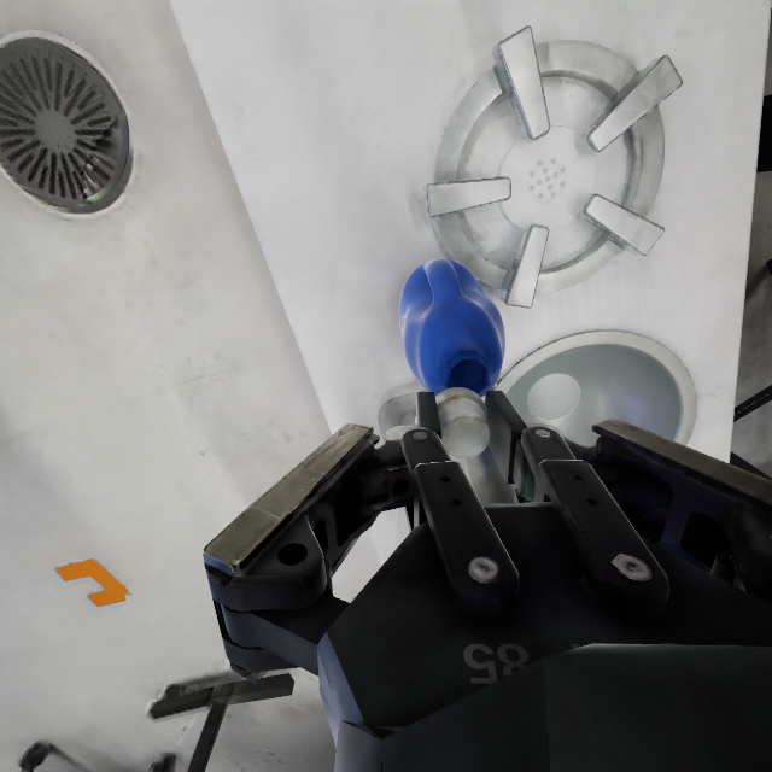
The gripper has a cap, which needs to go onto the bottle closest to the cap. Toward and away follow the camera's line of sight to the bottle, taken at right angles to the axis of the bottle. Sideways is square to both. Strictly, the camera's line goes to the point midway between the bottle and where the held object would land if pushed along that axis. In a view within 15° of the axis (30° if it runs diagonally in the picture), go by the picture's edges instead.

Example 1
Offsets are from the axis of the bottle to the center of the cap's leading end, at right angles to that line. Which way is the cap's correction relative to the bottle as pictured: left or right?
Right
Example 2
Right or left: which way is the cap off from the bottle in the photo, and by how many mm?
Left, 10.4 mm
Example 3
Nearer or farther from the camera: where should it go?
nearer
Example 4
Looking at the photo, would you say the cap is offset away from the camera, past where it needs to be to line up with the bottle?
Yes
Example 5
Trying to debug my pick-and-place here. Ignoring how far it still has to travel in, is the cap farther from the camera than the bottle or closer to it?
Farther
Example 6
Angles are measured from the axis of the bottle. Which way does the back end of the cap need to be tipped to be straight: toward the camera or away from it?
The back end needs to be tipped away from the camera.
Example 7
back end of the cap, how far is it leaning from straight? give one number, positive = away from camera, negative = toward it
-4°
